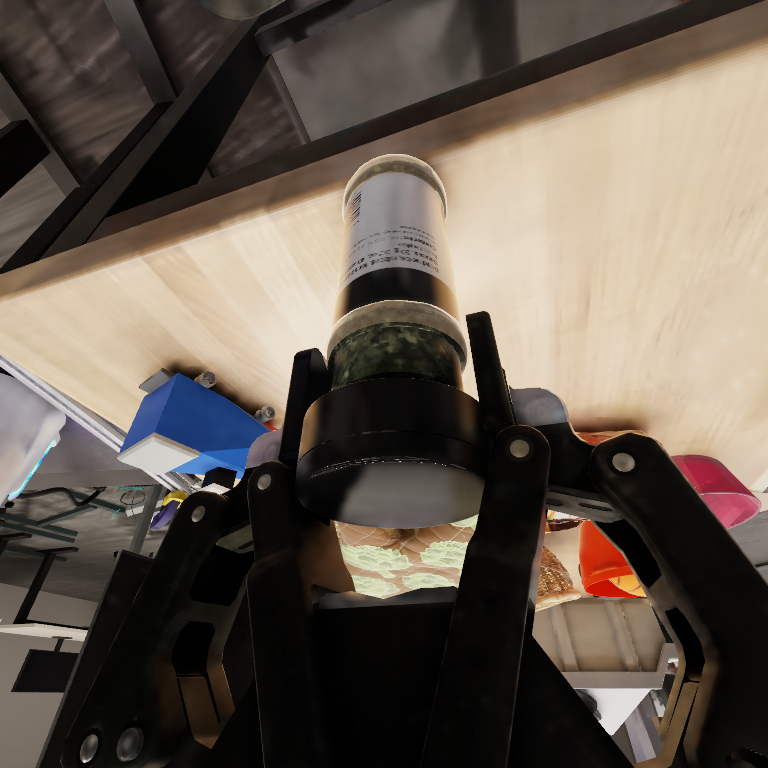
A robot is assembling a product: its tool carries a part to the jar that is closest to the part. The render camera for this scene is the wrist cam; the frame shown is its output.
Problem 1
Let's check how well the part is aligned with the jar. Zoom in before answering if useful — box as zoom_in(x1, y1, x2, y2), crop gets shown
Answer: zoom_in(240, 220, 530, 510)
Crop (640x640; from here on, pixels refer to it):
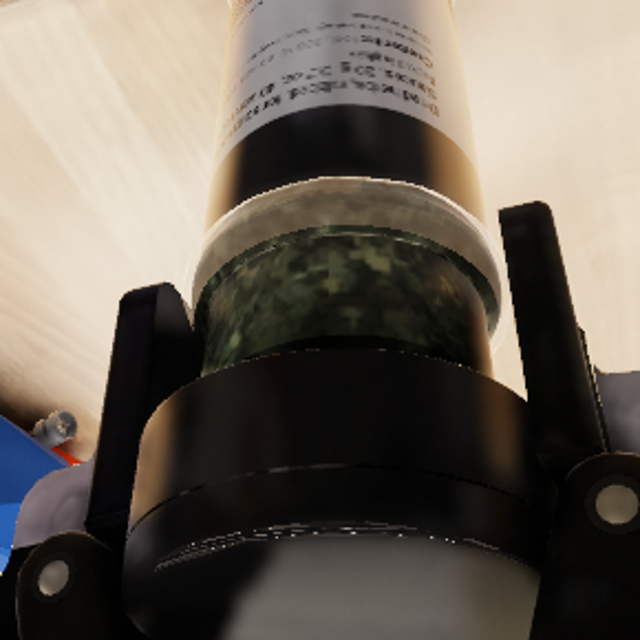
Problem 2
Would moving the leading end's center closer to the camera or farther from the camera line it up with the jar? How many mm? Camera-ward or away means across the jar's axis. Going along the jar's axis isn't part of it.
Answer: farther, 9 mm
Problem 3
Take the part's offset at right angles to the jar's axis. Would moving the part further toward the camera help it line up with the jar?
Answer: No
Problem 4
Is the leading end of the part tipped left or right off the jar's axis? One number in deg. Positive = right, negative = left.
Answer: 0
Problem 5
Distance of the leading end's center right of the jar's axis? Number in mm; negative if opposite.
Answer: 0
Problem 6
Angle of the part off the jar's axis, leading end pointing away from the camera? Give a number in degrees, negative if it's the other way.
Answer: -3
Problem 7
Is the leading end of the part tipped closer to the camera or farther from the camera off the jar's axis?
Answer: closer
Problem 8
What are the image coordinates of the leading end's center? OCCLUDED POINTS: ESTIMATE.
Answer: (344, 464)
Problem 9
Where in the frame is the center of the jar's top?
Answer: (347, 429)
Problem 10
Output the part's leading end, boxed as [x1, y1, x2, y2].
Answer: [140, 345, 549, 546]
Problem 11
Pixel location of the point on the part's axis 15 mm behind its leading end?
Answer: (344, 581)
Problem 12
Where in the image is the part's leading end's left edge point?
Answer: (144, 464)
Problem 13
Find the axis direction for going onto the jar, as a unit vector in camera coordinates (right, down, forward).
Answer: [0.01, -0.79, 0.61]
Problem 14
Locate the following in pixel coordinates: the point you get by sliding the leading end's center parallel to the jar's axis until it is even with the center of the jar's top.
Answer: (343, 393)
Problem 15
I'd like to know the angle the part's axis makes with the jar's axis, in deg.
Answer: 3°
